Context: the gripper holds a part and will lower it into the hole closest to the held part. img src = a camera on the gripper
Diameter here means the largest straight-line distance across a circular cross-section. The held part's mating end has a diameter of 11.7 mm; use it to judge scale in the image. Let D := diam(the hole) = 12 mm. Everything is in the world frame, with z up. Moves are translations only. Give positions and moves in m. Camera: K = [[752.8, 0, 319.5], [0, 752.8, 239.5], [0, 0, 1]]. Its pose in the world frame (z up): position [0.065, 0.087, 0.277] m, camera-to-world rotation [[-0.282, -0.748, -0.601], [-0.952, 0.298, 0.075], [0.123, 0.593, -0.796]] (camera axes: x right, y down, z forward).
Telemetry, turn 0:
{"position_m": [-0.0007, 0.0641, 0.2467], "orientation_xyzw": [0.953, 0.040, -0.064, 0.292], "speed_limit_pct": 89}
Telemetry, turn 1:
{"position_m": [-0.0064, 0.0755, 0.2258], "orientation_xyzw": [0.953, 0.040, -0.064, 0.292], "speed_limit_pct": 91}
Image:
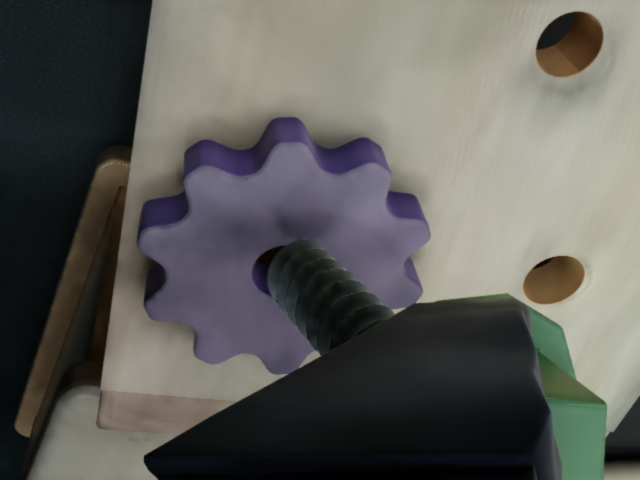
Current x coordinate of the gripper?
-0.0064

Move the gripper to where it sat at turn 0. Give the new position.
[-0.0007, 0.0641, 0.2467]
